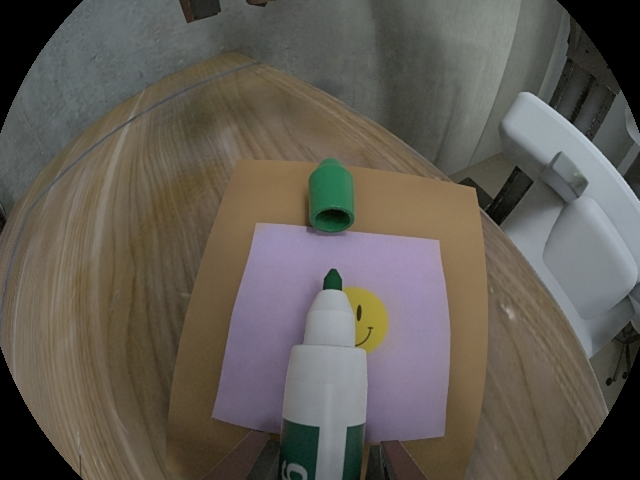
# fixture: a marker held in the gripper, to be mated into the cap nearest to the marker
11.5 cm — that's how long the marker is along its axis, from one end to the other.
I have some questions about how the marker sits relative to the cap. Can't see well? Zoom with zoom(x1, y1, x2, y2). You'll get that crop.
zoom(160, 80, 480, 400)
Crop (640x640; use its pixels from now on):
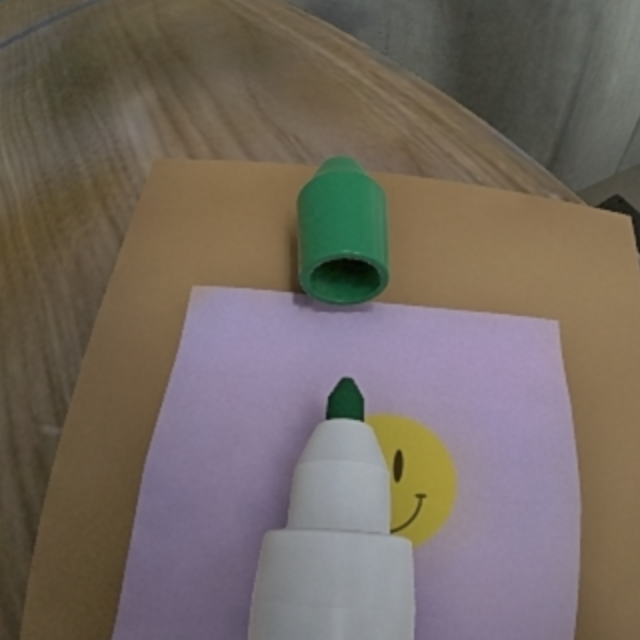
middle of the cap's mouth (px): x=344, y=281
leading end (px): x=347, y=378
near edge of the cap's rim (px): x=344, y=259
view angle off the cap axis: 53.9°
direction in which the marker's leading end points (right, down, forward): [0.07, -0.83, 0.56]
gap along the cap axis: 22.5 mm
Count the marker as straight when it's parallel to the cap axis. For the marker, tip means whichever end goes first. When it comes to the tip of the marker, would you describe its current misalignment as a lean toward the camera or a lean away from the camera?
Away
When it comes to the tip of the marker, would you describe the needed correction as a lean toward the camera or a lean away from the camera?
Toward
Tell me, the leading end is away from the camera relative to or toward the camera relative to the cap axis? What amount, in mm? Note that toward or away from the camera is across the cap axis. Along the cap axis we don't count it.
toward, 9.1 mm
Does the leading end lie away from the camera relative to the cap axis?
no
